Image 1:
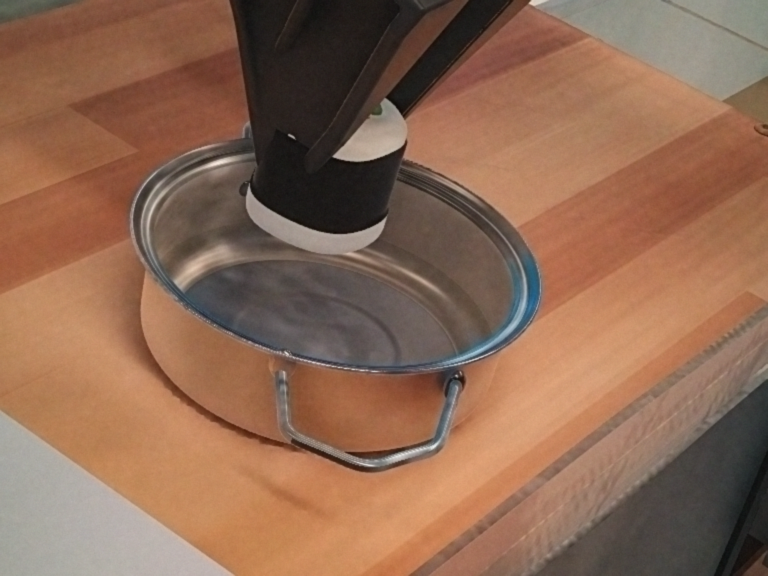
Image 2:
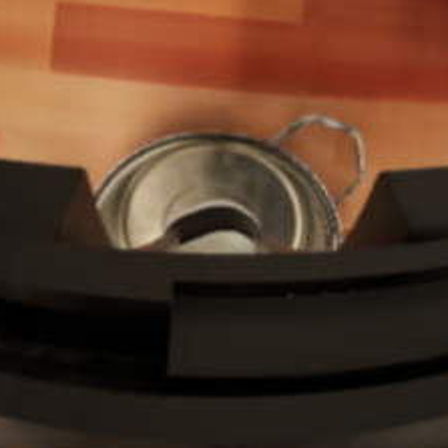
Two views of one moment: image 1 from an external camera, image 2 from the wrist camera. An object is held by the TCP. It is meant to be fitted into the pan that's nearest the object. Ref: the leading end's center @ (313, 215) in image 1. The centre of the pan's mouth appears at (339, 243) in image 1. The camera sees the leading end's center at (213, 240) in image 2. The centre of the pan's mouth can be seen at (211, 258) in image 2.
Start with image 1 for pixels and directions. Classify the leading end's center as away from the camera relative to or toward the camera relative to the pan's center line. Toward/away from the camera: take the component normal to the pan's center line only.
Away
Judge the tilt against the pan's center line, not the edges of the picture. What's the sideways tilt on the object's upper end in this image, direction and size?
Right, 3°
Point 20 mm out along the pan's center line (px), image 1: (355, 171)
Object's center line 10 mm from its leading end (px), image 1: (323, 180)
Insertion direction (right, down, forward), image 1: [-0.20, 0.81, 0.54]
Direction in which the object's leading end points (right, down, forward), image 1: [-0.25, 0.80, 0.54]
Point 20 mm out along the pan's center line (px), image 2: (210, 284)
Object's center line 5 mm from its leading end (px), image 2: (213, 247)
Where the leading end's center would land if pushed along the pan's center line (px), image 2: (213, 237)
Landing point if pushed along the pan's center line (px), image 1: (311, 226)
